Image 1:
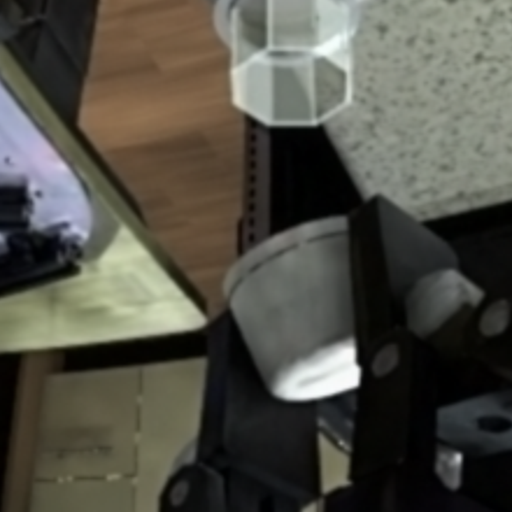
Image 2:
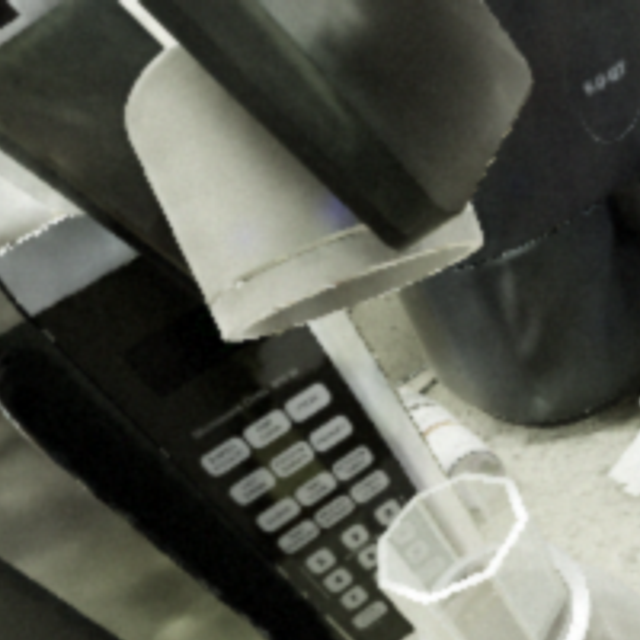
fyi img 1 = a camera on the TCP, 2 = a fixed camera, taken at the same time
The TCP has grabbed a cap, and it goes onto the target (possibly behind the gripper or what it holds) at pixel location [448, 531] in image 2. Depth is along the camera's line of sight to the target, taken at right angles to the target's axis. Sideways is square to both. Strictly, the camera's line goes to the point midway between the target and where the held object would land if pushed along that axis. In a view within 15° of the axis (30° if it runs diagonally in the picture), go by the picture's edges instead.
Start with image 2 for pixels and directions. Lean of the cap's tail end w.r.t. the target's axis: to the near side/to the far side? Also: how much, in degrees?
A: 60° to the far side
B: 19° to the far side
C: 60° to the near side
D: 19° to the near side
B
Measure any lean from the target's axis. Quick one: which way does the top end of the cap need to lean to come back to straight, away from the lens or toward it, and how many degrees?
Toward the lens, 19°
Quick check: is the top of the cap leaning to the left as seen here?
No.
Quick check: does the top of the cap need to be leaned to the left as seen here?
Yes.
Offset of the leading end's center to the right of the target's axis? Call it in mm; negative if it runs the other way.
6.4
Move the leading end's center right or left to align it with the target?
left
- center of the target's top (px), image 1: (291, 88)
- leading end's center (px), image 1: (302, 260)
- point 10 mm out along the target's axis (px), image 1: (292, 126)
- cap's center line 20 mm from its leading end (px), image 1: (344, 352)
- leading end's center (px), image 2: (360, 296)
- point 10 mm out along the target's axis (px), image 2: (419, 486)
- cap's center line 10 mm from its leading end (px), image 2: (322, 209)
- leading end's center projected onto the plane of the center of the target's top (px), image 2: (483, 509)
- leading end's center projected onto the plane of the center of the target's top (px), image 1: (297, 108)
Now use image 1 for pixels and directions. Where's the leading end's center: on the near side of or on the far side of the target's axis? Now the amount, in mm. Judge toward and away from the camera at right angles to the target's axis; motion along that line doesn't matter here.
far side, 6.3 mm
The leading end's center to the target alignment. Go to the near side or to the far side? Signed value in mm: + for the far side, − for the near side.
-6.3
